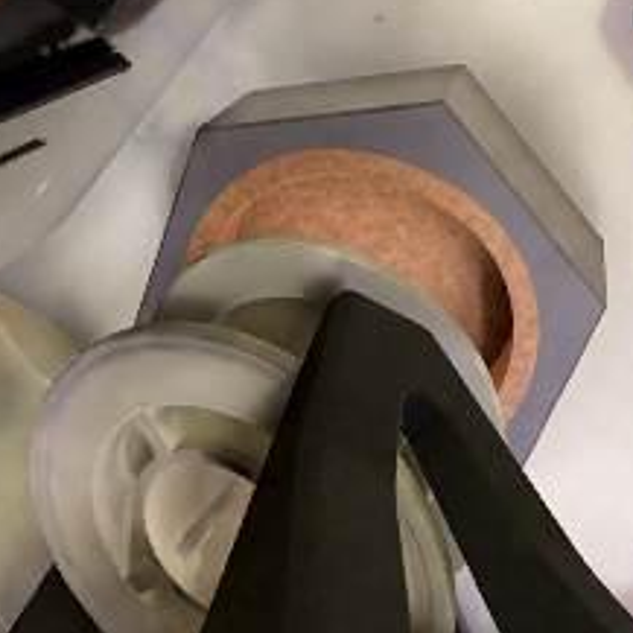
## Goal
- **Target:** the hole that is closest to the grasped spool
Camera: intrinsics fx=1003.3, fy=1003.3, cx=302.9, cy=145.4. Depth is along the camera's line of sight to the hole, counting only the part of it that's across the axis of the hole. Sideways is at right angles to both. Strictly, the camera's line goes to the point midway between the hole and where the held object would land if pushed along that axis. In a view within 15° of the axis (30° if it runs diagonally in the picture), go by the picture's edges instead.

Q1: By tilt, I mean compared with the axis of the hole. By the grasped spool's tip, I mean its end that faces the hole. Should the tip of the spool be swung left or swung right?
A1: It should be swung left.
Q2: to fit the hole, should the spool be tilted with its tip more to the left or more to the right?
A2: left
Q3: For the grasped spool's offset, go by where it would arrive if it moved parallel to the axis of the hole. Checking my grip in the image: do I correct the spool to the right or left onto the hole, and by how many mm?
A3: Left, 1 mm
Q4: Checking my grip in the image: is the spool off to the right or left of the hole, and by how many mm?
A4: Right, 1 mm
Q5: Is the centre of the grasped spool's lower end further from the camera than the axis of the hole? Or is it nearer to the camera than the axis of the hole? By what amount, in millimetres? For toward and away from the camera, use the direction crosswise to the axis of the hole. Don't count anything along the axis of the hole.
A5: 4 mm nearer
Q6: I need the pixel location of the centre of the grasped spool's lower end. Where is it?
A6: (314, 416)
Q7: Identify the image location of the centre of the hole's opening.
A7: (351, 321)
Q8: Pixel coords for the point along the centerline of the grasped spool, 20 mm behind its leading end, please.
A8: (252, 490)
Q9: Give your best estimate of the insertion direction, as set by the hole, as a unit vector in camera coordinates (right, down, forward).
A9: [0.26, -0.27, 0.93]
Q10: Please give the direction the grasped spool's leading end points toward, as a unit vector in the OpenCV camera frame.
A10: [0.42, -0.25, 0.87]
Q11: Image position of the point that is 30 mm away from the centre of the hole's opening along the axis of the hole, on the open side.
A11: (311, 402)
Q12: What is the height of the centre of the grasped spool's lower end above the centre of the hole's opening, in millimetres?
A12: 39
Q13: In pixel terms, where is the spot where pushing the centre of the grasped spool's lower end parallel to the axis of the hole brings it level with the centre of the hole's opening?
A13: (365, 308)
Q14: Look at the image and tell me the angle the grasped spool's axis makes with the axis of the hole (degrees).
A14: 10
